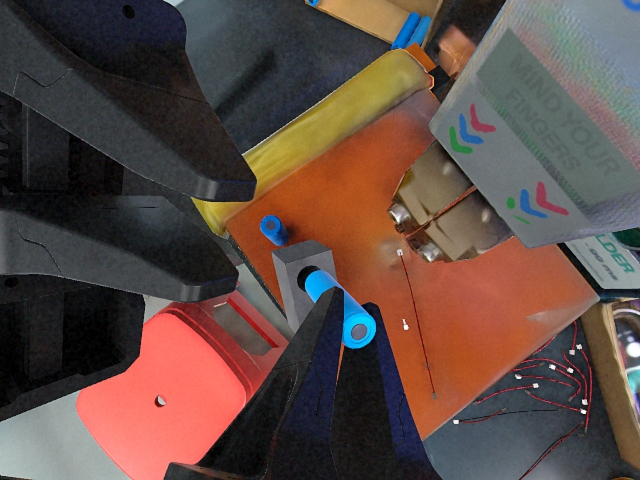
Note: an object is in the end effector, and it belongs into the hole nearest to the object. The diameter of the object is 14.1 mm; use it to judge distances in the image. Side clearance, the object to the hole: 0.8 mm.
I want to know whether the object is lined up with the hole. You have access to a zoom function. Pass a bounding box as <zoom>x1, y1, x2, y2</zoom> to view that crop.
<zoom>260, 210, 400, 350</zoom>
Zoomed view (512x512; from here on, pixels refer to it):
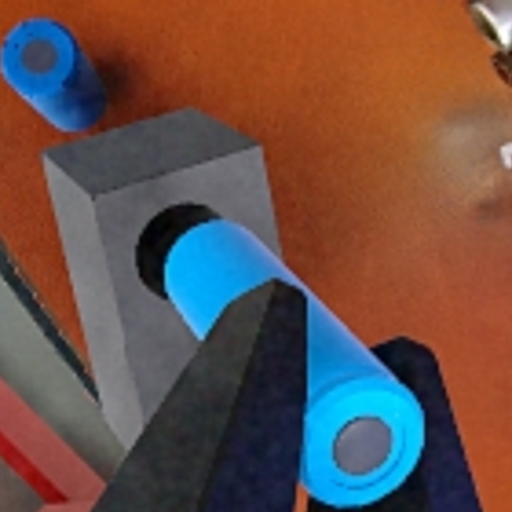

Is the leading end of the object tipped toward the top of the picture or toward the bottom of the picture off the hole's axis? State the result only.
Up

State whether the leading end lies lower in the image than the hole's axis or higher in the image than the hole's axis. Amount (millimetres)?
Higher, 4.9 mm

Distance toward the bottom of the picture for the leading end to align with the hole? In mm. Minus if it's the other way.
4.9

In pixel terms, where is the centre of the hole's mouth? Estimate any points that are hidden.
(184, 252)

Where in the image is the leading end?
(212, 267)

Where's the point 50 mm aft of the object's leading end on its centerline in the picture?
(364, 447)

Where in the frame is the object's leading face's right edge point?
(261, 263)

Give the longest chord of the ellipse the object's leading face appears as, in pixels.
104 px

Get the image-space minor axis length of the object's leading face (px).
91 px

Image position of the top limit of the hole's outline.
(184, 202)

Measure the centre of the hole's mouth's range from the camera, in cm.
19.3 cm

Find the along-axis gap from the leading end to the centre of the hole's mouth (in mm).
22.5 mm

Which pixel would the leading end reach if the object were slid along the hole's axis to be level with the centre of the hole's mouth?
(160, 224)
